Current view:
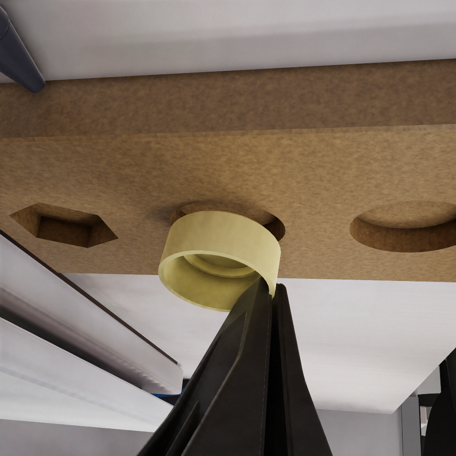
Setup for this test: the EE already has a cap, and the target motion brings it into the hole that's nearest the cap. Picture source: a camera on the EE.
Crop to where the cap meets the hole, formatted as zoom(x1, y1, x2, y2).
zoom(120, 130, 320, 330)
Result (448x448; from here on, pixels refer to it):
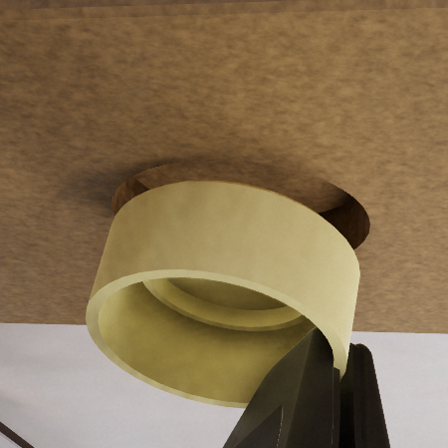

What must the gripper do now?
Tilt the cap's rear end 6° to the right and 11° further from the camera, pivoting on its leading end. Shift the cap 3.5 mm further from the camera. Then slide it straight in.

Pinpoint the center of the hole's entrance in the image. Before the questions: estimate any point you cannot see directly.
[240, 219]

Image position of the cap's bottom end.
[235, 253]

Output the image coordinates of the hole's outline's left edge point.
[111, 206]

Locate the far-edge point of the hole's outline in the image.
[235, 267]

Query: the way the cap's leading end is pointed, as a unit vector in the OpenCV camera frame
[0.18, -0.80, 0.57]

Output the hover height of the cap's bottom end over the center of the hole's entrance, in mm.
6.2 mm

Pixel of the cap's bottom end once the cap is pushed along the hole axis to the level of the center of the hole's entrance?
[239, 208]
